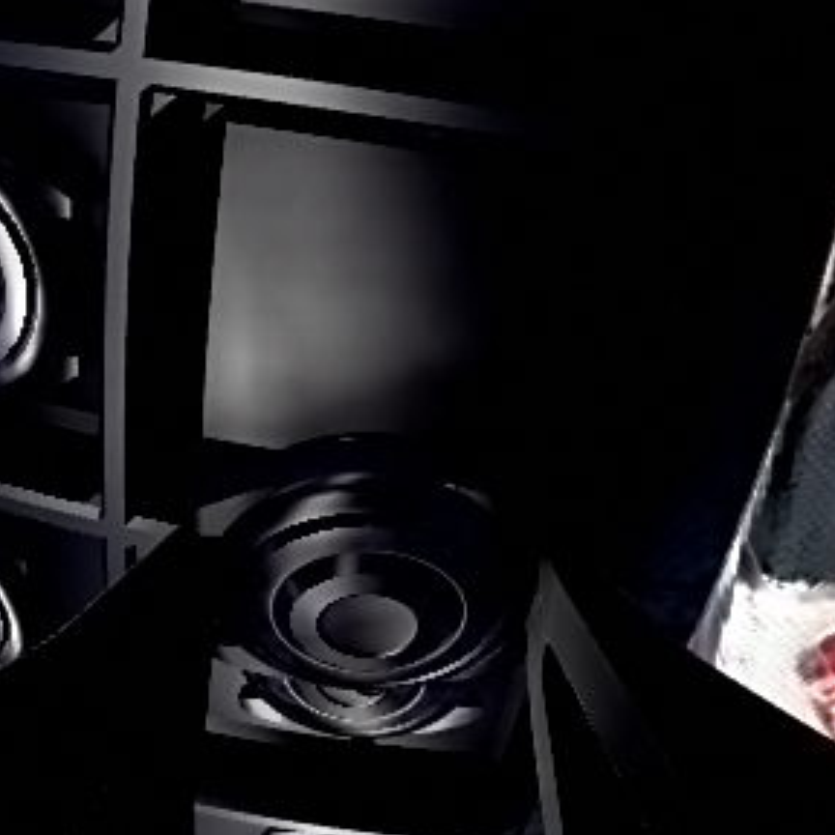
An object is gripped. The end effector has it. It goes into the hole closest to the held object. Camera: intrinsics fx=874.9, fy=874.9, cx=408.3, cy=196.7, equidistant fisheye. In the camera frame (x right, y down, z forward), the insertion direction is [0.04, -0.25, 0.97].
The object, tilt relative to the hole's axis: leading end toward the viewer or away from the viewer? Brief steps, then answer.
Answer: Leading end at (370, 549)
10 mm back along its center line: (369, 609)
If it were straight, that would be at (363, 601)
The difference has a component of 8.4 px away from the viewer
At about 6.3 px/mm, that's 8.4 / 6.3 = 1.3 mm
Its rear end leans asin(1.3 / 10) = 7° that way, so its leading end points toward the viewer
So: Toward
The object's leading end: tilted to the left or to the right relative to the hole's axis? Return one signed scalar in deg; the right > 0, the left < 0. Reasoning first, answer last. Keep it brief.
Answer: Leading end at (370, 549)
10 mm back along its center line: (369, 609)
If it were straight, that would be at (363, 601)
The difference has a component of 6.7 px to the right
At about 8.74 px/mm, that's 6.7 / 8.74 = 0.8 mm
Its rear end leans asin(0.8 / 10) = 5° that way, so its leading end points to the left
So: -5
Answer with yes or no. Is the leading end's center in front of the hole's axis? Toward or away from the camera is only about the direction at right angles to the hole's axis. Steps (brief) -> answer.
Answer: Leading end at (370, 549), hole at (403, 377)
Gap along the axis ≈ 6.1 mm
Pushed straight in, it lands at (373, 521)
Its miss has a component of 146.9 px away from the viewer
Scale that way ≈ 6.79 px/mm
Offset = 146.9 / 6.79 = 21.6 mm
So: No
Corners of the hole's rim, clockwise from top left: (142, 86), (737, 176), (616, 596), (127, 525)
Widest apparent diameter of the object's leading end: 319 px
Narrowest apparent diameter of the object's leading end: 221 px
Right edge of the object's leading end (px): (528, 555)
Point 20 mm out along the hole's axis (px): (394, 466)
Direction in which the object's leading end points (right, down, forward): [-0.02, -0.39, 0.92]
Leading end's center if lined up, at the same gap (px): (401, 400)
